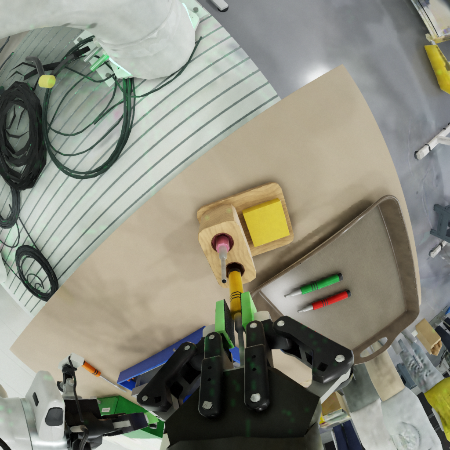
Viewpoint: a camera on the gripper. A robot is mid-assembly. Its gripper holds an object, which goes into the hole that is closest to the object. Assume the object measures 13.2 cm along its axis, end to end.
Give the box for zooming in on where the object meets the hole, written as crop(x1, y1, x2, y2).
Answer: crop(170, 220, 270, 320)
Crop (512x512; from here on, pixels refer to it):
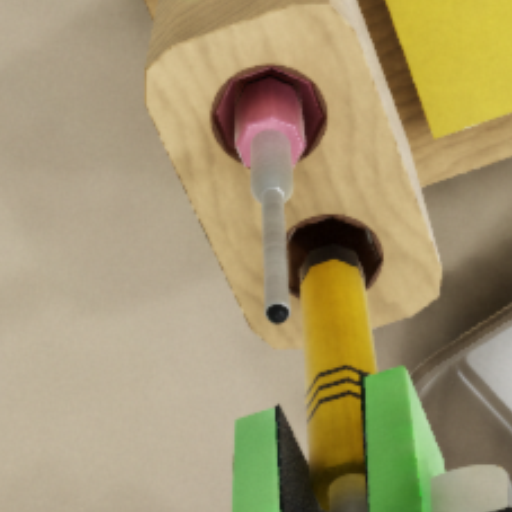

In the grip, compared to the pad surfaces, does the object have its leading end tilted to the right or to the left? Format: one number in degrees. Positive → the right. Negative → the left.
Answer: -1.3

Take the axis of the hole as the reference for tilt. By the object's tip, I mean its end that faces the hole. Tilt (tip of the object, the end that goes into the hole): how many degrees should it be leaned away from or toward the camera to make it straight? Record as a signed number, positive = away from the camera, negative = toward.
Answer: -4.2°

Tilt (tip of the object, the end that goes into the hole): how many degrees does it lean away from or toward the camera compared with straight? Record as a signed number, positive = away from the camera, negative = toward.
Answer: 4.2°

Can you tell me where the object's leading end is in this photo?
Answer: (331, 268)

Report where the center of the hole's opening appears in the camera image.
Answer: (328, 260)

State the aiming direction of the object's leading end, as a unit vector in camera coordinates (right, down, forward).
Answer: [-0.01, -0.31, 0.95]

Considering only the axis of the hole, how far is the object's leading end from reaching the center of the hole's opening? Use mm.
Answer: 2.7 mm

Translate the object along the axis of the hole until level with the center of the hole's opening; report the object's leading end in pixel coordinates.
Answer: (330, 262)
